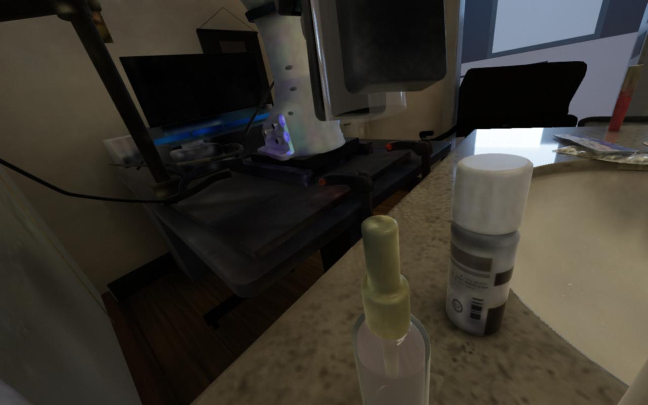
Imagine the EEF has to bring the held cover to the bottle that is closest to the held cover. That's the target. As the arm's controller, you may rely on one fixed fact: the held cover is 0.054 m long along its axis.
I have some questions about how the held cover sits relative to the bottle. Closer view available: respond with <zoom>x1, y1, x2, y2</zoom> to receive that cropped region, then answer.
<zoom>250, 80, 440, 270</zoom>
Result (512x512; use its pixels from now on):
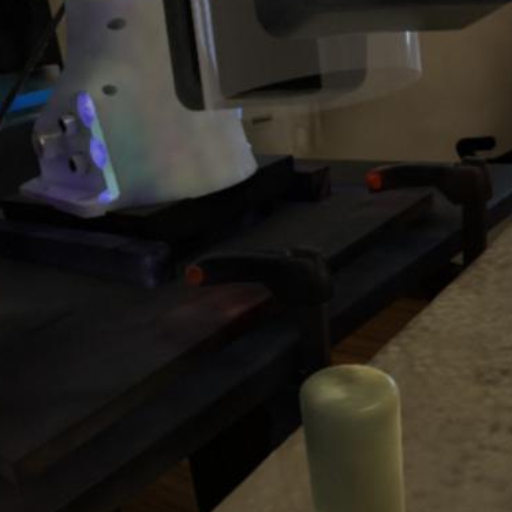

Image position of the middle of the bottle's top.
[347, 385]

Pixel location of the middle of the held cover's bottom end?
[310, 97]

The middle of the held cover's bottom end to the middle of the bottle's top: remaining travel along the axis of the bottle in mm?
34.4 mm

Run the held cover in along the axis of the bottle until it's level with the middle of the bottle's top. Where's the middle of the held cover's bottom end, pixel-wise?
[335, 390]

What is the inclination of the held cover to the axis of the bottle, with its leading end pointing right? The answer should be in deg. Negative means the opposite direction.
1

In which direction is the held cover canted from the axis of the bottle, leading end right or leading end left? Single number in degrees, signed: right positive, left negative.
1

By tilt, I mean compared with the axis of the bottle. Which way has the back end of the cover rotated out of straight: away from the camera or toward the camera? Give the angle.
Away from the camera, 16°

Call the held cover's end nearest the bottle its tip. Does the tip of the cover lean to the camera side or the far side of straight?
It leans to the camera side, by 16°.

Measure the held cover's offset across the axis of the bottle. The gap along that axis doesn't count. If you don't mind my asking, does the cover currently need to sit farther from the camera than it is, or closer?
farther

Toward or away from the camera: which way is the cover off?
Toward the camera
